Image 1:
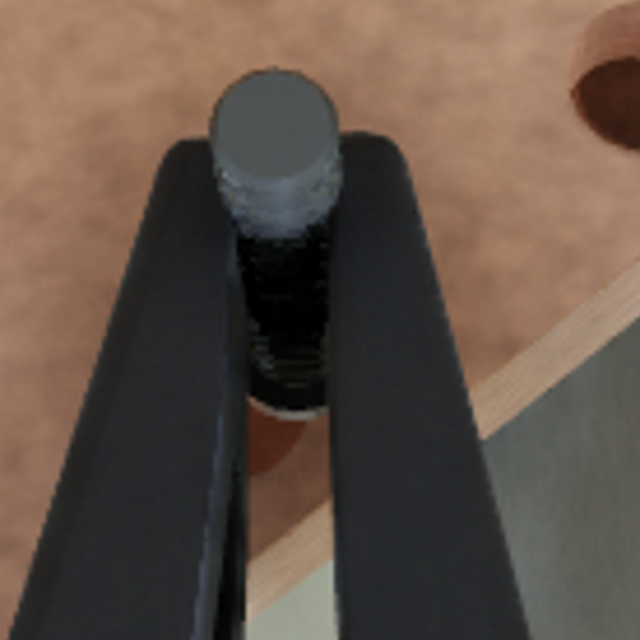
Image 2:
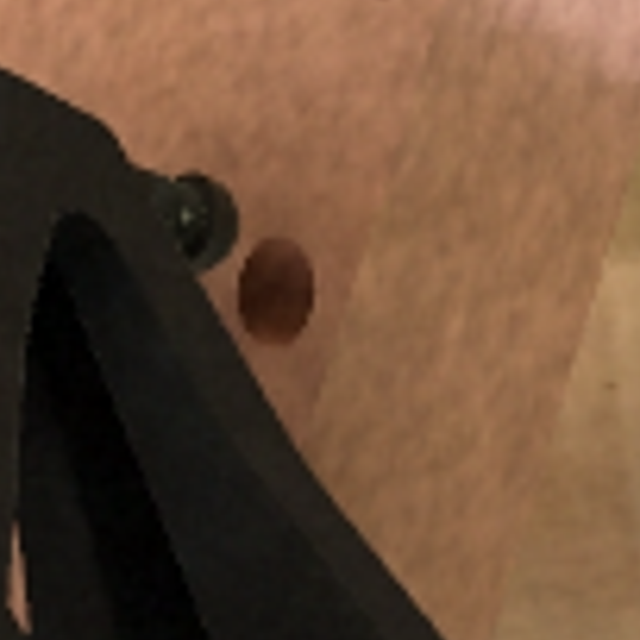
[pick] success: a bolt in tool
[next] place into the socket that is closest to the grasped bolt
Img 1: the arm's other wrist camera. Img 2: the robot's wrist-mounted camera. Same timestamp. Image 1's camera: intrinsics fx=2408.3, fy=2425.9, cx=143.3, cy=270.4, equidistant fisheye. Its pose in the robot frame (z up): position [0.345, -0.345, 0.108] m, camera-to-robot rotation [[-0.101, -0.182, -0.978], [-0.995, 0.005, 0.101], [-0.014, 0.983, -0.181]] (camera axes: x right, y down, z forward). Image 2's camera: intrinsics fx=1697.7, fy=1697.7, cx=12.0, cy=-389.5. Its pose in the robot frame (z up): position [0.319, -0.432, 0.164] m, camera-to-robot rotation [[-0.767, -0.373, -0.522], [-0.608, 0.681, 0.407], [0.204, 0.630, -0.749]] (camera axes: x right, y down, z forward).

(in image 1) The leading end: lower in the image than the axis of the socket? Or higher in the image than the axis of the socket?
Higher
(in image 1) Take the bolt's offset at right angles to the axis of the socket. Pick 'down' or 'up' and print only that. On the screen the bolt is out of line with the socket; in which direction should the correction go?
down
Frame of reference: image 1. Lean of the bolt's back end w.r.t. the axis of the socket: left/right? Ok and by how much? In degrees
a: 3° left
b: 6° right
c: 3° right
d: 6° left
c
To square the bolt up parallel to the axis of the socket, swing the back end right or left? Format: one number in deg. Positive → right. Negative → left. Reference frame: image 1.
-3
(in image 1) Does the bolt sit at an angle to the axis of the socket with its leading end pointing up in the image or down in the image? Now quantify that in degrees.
6° down
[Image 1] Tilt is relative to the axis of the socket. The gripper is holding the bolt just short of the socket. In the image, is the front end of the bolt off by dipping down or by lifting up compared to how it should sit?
down
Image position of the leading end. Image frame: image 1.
(298, 357)
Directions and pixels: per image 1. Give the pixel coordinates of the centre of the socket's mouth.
(230, 401)
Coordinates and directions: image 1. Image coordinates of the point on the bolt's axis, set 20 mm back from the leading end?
(288, 262)
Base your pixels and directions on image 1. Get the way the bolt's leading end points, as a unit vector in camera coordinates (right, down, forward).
[0.09, 0.28, 0.96]
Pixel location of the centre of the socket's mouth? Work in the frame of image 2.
(275, 291)
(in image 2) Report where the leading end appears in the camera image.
(215, 231)
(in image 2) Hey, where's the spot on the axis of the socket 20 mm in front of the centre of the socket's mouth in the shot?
(119, 259)
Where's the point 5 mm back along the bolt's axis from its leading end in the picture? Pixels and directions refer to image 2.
(176, 215)
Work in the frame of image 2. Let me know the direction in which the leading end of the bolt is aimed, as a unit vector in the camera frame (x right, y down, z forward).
[0.78, 0.44, 0.45]
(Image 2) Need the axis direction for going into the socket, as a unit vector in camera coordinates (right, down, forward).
[0.79, 0.35, 0.51]
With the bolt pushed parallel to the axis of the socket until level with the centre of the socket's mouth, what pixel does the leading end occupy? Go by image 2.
(307, 251)
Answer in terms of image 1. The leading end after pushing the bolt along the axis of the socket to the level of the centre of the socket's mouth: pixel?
(311, 384)
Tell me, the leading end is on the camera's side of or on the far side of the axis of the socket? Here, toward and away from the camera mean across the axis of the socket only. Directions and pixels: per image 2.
Camera's side
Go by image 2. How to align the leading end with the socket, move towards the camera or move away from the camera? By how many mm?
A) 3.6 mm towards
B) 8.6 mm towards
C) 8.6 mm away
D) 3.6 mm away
D
